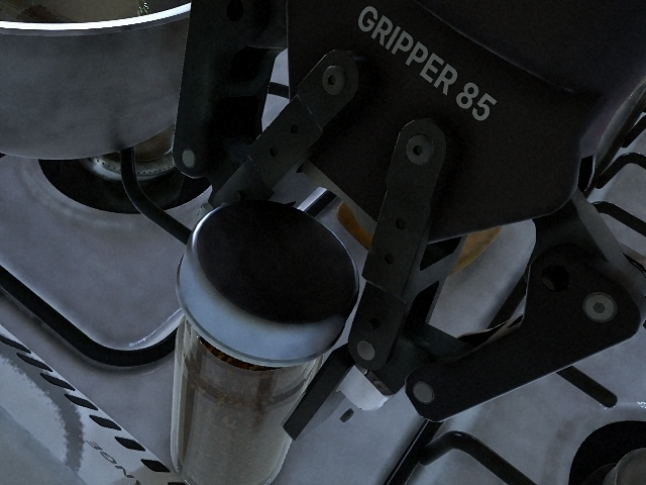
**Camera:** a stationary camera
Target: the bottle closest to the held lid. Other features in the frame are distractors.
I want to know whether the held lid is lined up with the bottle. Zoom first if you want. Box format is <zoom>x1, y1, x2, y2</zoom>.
<zoom>90, 120, 410, 440</zoom>
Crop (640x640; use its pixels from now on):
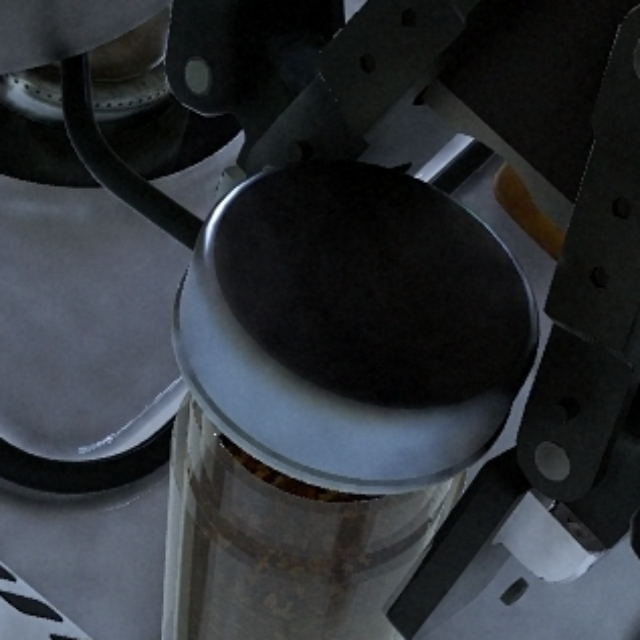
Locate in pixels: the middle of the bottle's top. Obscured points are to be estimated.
(335, 385)
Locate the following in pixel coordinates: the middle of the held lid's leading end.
(346, 347)
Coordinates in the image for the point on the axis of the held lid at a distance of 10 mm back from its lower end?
(368, 297)
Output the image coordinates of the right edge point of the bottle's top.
(475, 414)
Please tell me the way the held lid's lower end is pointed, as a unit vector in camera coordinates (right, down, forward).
[-0.33, 0.69, 0.65]
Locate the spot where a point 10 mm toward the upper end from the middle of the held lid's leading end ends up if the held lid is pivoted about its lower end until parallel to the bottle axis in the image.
(357, 301)
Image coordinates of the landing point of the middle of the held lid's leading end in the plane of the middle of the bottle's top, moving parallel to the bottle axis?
(338, 387)
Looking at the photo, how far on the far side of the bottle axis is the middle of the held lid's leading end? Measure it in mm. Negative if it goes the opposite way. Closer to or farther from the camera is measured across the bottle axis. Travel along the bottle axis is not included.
-0.3
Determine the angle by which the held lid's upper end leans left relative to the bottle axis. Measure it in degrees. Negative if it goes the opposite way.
-7
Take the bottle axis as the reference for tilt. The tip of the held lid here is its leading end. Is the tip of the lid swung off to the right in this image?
No.
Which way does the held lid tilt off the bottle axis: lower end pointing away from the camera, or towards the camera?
towards
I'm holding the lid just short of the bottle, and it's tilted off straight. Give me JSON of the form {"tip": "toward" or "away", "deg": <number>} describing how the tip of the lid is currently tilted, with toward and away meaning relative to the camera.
{"tip": "toward", "deg": 7}
